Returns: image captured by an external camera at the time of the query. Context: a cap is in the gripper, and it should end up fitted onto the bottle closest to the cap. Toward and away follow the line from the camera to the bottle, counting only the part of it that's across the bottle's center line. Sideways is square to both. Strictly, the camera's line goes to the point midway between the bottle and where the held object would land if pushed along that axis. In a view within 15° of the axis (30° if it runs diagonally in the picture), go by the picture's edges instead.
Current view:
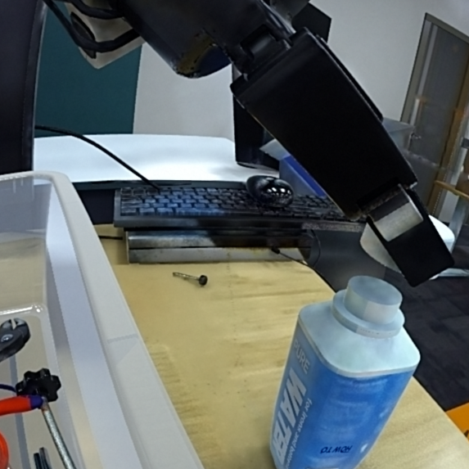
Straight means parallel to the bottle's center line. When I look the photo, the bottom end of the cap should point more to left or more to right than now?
right

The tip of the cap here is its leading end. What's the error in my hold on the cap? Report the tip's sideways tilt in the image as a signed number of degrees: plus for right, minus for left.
-4°

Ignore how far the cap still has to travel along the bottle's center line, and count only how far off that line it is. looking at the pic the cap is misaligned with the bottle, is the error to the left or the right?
to the right
